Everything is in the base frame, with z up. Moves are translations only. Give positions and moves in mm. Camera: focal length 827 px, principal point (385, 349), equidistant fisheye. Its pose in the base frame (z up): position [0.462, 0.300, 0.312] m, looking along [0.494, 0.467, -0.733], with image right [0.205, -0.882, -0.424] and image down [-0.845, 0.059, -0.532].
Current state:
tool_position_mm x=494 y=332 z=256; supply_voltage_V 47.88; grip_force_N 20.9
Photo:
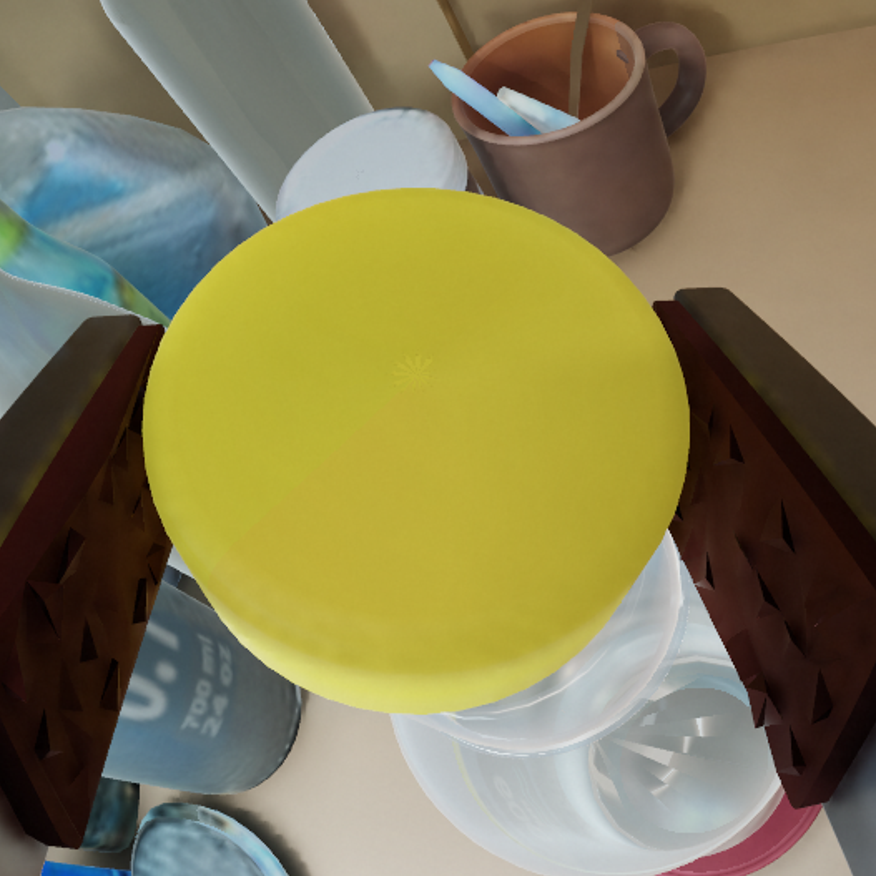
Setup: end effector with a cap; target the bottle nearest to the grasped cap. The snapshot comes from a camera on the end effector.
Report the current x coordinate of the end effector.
494 mm

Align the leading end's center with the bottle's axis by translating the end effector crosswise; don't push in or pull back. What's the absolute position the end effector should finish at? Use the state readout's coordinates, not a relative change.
x=493 y=332 z=256

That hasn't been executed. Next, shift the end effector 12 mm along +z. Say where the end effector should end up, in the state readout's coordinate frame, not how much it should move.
x=494 y=332 z=268
